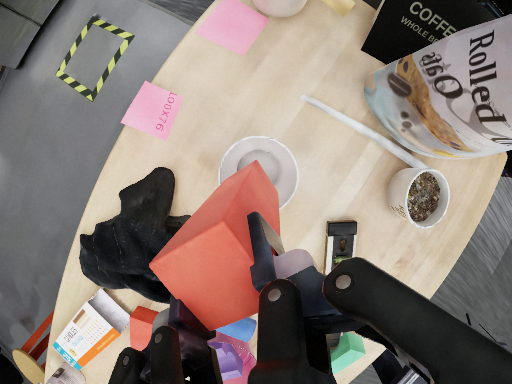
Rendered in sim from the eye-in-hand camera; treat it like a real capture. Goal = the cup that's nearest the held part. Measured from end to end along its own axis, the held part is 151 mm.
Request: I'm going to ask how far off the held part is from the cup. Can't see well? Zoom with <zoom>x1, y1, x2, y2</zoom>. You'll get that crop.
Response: <zoom>160, 80, 350, 270</zoom>
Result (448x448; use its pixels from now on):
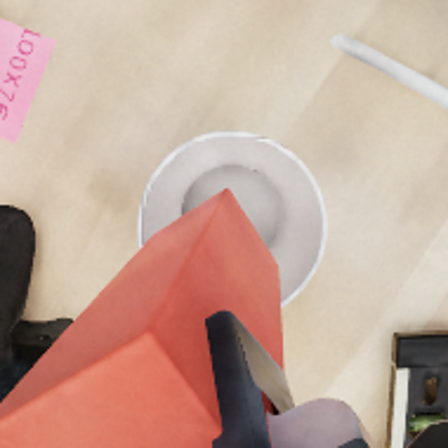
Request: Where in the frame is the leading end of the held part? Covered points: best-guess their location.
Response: (215, 250)
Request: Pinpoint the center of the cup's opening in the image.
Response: (231, 227)
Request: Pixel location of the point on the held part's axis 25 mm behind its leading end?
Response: (209, 267)
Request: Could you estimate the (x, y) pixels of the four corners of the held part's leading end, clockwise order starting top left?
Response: (152, 234), (228, 186), (280, 267), (204, 312)
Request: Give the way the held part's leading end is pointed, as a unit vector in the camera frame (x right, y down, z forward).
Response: [0.07, -0.25, 0.97]
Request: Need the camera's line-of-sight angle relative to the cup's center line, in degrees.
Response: 4.5
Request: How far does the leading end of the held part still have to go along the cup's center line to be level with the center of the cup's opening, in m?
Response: Unclear when looking along the axis: about 0.0080 to 0.0340 m. A look from the side would settle it.
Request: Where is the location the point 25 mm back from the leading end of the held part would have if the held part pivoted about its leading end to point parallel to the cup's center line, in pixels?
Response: (214, 259)
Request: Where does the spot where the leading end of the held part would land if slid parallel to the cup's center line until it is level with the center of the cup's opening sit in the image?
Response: (216, 246)
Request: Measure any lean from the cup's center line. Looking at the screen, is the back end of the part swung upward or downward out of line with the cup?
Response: downward
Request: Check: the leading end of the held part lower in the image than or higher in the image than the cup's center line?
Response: lower
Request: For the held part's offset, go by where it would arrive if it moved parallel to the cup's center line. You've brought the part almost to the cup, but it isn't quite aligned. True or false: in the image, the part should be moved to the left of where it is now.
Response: False
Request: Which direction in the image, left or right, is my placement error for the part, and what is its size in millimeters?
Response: Left, 6.1 mm
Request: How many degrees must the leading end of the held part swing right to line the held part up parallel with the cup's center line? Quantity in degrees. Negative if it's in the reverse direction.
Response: -3.9
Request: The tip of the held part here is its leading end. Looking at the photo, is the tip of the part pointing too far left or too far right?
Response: It's pointing too far right.
